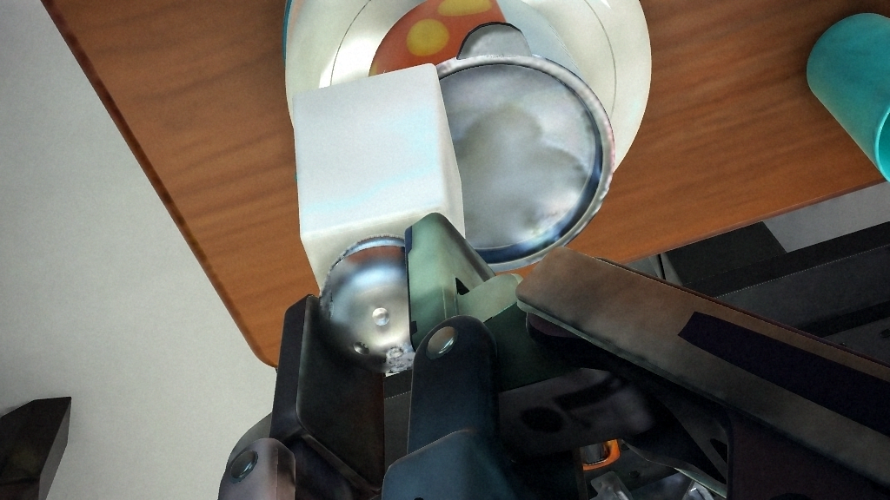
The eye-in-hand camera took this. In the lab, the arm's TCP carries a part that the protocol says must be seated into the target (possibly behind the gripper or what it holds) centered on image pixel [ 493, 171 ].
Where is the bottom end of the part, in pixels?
[379, 139]

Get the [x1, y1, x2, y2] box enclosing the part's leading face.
[290, 59, 462, 212]

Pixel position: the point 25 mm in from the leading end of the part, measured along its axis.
[382, 190]

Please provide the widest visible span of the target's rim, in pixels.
223

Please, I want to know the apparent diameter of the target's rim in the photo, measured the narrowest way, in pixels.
194

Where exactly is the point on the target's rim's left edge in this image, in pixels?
[383, 190]

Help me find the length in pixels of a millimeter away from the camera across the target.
3.4

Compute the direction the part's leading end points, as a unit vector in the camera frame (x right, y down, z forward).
[-0.08, -0.56, 0.82]

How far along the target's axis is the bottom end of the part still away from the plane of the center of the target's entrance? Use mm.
1.1 mm

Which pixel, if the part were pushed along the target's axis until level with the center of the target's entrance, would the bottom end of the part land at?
[379, 138]

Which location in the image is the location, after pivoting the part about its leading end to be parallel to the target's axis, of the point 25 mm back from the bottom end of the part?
[382, 187]

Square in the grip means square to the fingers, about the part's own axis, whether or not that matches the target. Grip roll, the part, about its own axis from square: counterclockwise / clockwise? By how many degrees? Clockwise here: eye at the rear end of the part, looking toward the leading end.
24° clockwise

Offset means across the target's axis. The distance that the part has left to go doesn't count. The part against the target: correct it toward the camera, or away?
away

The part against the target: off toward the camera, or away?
toward the camera

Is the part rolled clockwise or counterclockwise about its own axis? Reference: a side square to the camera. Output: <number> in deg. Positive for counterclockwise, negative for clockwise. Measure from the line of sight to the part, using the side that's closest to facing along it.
12

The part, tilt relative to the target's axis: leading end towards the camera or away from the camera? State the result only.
Towards

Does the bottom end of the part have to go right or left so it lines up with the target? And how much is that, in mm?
27.0 mm right

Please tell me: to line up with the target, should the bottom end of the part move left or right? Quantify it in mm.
27.0 mm right

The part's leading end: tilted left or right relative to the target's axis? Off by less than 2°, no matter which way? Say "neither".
neither
